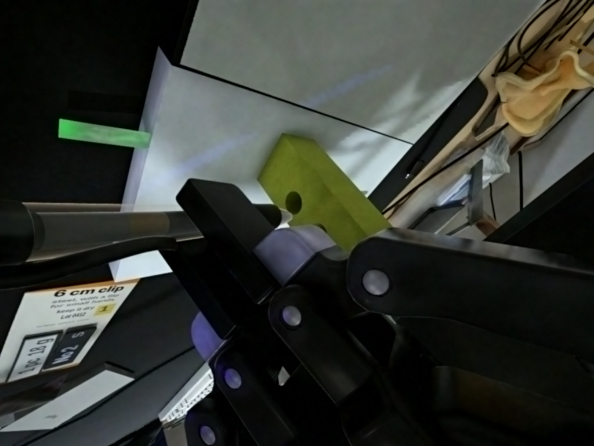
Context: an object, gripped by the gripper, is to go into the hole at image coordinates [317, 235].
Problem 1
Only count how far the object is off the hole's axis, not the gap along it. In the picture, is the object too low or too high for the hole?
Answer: It's too high in the picture.

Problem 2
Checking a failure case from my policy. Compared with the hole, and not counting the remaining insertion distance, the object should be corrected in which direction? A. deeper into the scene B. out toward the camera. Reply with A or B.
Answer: B

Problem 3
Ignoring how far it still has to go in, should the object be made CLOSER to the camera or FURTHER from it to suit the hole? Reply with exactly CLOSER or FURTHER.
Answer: CLOSER

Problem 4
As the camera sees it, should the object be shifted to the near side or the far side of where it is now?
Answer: the near side

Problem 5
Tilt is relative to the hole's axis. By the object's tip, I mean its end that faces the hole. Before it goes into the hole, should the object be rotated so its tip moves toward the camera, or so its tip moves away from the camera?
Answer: It should be rotated so its tip moves toward the camera.

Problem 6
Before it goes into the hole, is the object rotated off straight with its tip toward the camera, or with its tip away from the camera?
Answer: It's rotated with its tip away from the camera.
